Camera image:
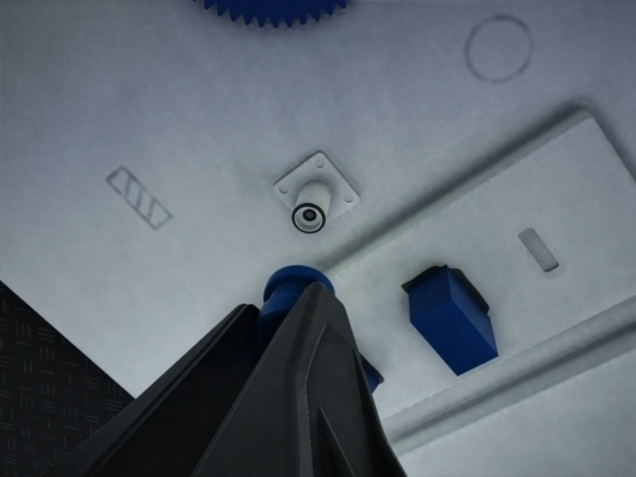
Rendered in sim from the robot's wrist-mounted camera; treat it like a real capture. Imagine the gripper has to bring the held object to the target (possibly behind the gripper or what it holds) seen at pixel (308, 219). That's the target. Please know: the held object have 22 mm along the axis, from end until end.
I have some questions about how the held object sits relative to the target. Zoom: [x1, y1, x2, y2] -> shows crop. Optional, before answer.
[220, 180, 420, 380]
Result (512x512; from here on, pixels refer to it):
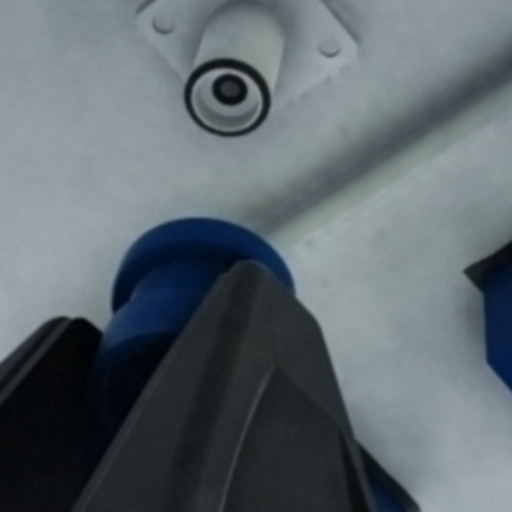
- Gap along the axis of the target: 29 mm
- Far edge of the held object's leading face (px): (186, 360)

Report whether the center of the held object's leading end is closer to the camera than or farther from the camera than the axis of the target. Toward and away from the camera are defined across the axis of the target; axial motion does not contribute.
Farther

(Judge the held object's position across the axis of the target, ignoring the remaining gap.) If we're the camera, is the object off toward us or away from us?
away from us
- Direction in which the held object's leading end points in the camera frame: [0.13, -0.49, 0.86]

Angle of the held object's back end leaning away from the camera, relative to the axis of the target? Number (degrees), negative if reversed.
+1
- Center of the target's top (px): (226, 100)
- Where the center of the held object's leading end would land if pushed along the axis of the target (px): (251, 121)
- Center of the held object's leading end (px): (206, 291)
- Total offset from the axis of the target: 3 mm
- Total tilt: 1°
